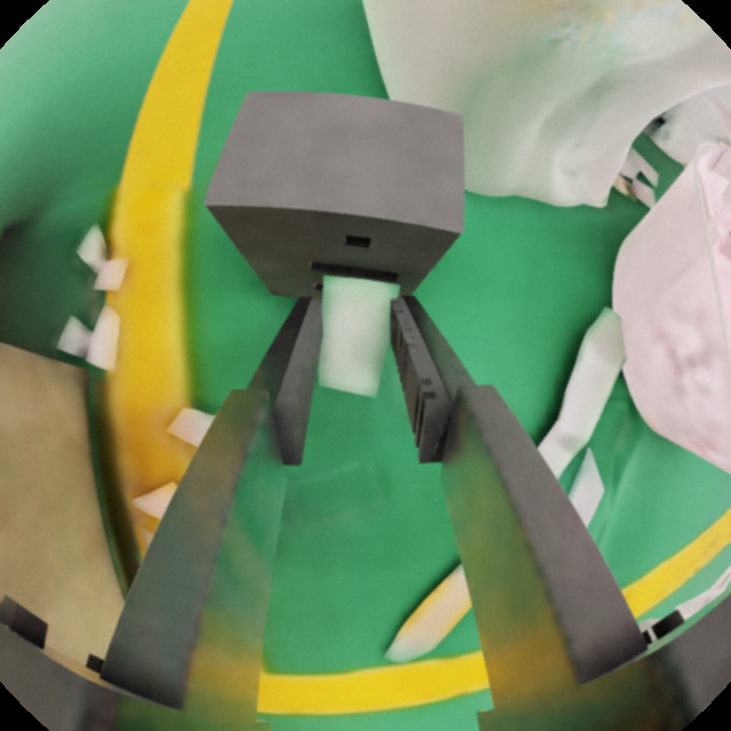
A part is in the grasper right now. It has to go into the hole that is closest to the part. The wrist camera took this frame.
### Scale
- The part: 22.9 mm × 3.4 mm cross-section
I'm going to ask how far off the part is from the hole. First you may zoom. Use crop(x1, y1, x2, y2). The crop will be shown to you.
crop(260, 210, 460, 410)
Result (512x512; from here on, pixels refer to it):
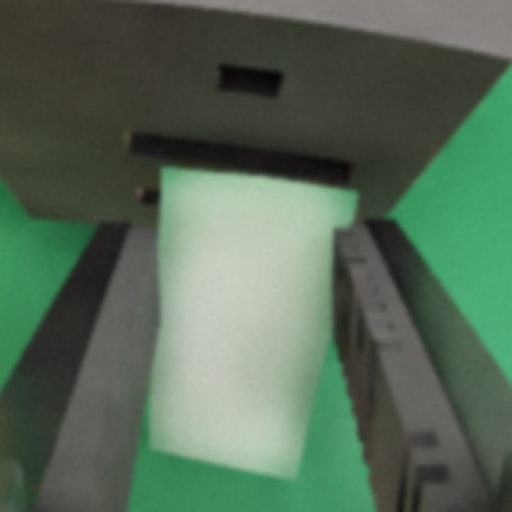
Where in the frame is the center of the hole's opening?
[239, 157]
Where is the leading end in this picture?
[260, 177]
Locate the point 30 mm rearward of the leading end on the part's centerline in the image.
[224, 429]
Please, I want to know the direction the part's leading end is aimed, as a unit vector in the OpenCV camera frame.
[0.14, -0.98, -0.15]
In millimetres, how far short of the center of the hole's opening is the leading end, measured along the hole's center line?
3.8 mm
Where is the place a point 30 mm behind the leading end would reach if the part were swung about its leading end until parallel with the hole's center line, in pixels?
[228, 435]
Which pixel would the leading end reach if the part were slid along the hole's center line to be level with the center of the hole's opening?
[264, 147]
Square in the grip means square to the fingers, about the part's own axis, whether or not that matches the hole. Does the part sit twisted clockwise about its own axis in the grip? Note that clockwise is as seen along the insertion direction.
No
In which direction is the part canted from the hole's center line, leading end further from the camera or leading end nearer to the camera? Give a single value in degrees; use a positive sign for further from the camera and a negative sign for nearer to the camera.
-12.3
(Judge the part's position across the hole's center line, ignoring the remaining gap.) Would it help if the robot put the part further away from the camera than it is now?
Yes
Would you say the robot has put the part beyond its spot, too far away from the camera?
No
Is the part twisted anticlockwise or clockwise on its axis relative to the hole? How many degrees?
Anticlockwise, 7.3°
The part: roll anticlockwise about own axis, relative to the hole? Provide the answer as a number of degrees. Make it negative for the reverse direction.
7.3
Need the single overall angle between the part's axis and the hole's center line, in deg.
12.3°
